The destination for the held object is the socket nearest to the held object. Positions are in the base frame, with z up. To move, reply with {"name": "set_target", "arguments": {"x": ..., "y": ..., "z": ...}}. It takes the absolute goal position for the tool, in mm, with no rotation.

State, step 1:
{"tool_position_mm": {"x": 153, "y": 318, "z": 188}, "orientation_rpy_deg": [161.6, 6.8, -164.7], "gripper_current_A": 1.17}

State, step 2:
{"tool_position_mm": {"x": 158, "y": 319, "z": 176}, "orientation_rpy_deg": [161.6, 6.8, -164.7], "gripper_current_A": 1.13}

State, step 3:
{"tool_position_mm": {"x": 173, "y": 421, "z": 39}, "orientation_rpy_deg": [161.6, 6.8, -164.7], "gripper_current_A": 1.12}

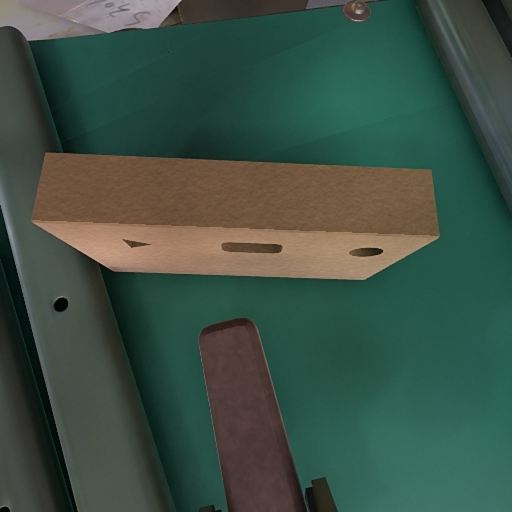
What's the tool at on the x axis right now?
173 mm

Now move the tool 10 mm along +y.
{"name": "set_target", "arguments": {"x": 173, "y": 431, "z": 39}}

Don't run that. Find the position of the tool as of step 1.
{"x": 153, "y": 318, "z": 188}
